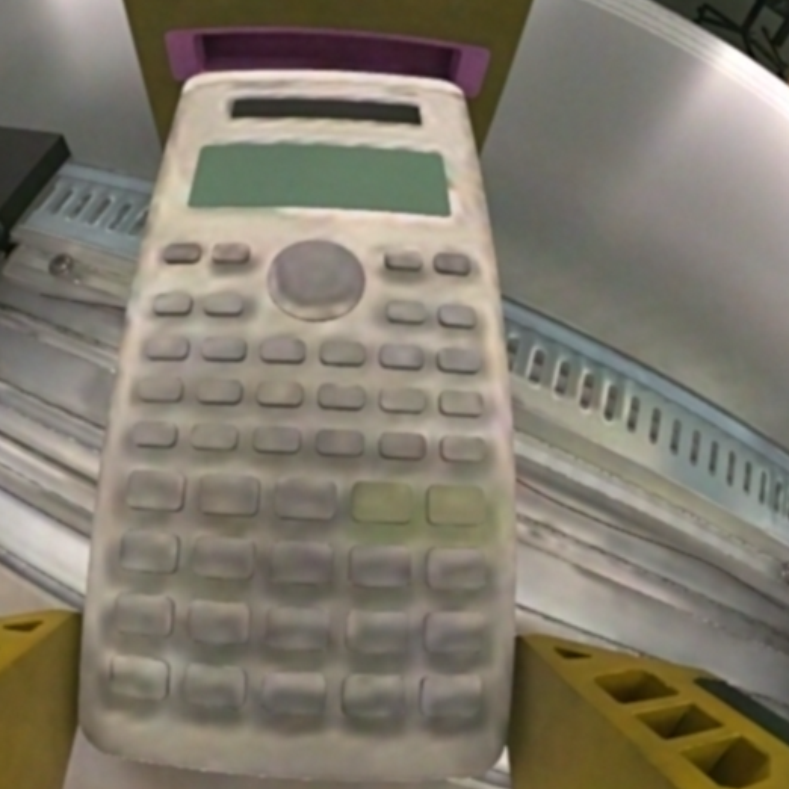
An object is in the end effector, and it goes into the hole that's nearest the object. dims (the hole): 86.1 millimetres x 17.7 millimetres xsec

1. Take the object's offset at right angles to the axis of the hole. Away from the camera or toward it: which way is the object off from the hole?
toward
